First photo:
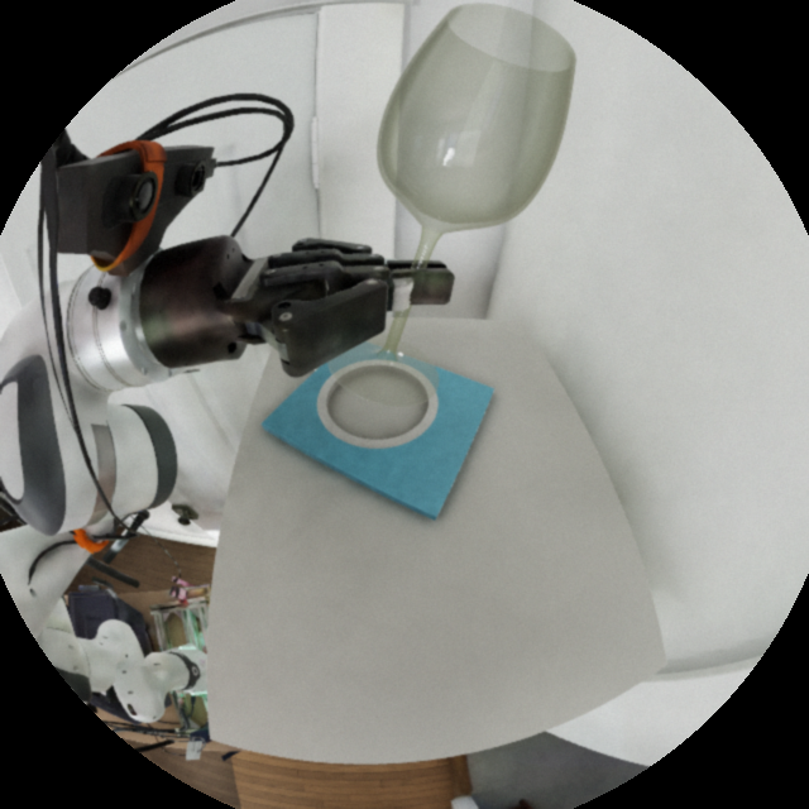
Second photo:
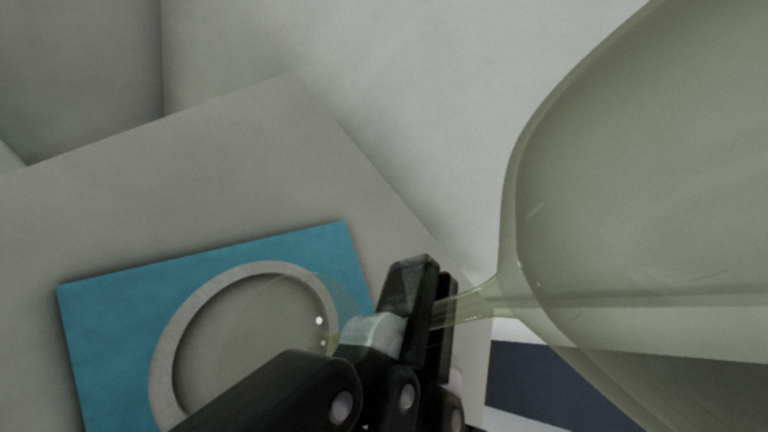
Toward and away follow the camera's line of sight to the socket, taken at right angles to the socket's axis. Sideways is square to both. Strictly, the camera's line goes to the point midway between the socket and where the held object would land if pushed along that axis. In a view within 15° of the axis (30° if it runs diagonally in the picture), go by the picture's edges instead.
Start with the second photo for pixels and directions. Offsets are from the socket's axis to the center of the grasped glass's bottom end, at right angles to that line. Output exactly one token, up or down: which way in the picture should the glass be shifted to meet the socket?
down

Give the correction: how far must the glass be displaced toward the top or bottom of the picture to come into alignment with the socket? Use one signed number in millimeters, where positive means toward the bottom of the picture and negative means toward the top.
+2.9 mm

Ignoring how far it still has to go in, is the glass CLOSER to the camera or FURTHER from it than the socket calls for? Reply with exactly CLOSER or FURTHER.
FURTHER

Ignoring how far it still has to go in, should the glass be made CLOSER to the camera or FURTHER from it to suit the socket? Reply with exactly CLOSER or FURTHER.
CLOSER

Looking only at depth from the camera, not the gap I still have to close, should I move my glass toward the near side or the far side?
Toward the near side.

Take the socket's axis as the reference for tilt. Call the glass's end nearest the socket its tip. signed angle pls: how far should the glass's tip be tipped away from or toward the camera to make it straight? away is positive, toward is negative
+2°

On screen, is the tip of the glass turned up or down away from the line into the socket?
down

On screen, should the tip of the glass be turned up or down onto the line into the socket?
up
